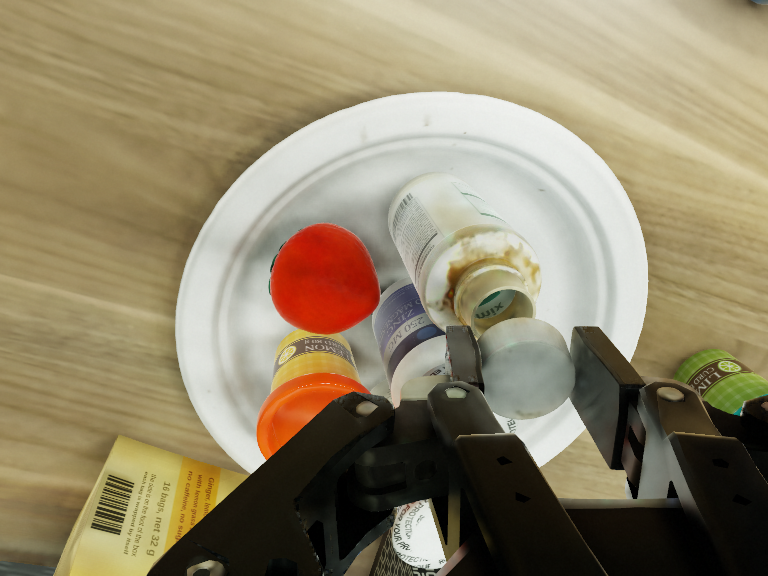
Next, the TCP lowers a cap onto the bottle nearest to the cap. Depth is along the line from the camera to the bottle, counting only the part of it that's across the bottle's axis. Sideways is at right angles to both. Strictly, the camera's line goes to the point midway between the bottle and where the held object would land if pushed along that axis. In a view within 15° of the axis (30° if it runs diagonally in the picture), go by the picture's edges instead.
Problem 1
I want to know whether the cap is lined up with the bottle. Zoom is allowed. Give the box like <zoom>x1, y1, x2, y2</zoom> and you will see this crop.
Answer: <zoom>390, 230, 600, 440</zoom>
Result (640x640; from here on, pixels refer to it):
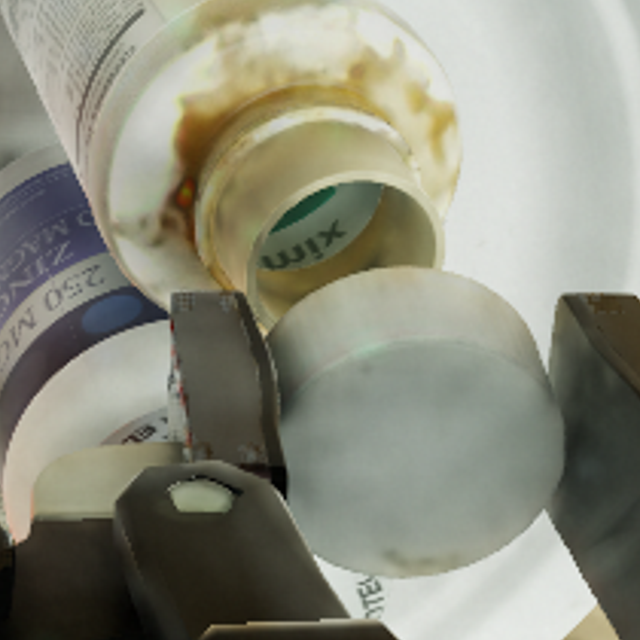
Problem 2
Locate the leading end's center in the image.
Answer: [391, 388]
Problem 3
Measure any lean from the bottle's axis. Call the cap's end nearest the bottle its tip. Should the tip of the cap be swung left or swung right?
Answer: It should be swung left.
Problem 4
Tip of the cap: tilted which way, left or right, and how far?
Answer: 9° to the right
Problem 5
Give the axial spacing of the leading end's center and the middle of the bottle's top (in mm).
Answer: 20.8
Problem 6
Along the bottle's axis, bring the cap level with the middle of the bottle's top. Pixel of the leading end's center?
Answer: [319, 276]
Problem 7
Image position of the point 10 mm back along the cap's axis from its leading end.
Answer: [412, 456]
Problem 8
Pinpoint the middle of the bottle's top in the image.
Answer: [347, 264]
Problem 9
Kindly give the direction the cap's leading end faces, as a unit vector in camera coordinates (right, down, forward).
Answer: [0.01, -0.49, 0.87]
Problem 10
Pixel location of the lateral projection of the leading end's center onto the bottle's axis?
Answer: [421, 375]
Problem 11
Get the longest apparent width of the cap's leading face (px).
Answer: 299
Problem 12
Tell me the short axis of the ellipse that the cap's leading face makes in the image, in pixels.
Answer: 237
